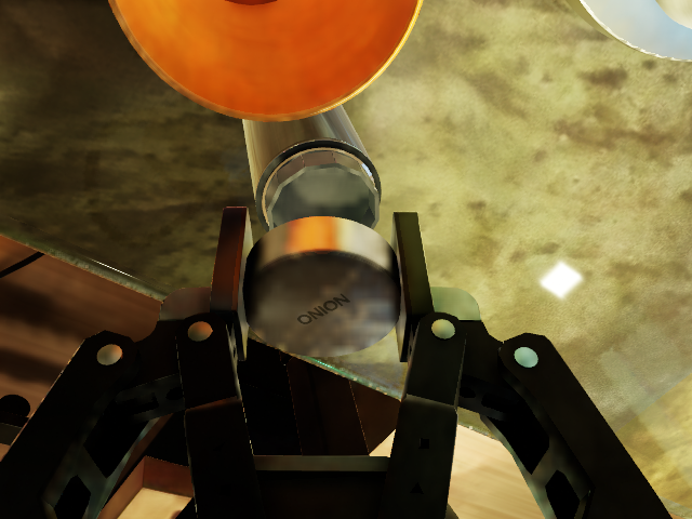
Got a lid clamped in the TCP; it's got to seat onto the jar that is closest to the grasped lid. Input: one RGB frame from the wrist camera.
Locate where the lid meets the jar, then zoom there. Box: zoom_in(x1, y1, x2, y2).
zoom_in(140, 110, 430, 400)
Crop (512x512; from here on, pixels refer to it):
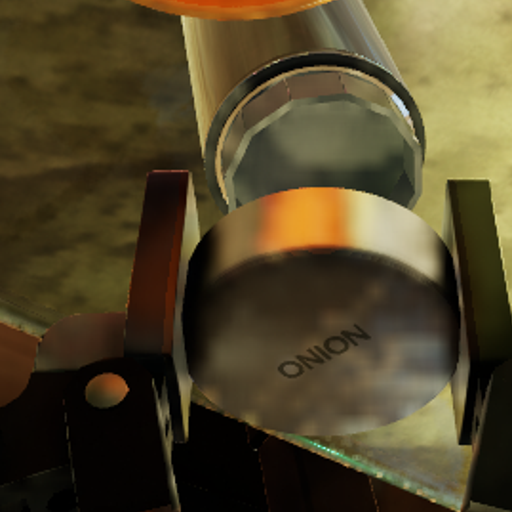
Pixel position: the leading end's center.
(322, 291)
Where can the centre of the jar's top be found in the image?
(325, 185)
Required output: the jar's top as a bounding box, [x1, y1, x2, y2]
[224, 93, 422, 267]
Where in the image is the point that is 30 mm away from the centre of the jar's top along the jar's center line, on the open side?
(357, 280)
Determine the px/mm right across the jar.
5.4
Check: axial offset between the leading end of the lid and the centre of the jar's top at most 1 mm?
no
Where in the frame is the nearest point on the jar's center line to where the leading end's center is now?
(359, 288)
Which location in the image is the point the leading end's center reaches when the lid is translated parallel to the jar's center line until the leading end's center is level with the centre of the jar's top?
(293, 187)
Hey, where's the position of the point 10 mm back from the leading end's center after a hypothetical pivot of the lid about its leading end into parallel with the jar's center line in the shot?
(333, 331)
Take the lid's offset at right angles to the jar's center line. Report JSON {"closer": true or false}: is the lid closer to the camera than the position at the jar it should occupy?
{"closer": true}
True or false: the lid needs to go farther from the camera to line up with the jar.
True
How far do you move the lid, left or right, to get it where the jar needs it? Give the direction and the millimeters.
5.9 mm right
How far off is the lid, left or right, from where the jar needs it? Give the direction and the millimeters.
5.9 mm left
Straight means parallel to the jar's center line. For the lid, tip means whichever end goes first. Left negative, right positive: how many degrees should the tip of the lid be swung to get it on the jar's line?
-11°
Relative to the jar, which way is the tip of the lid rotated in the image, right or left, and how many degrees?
Right, 11 degrees
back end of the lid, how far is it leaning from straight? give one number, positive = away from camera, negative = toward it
+6°
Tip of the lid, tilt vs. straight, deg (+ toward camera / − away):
6°
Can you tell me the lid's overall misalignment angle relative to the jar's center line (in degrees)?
13°
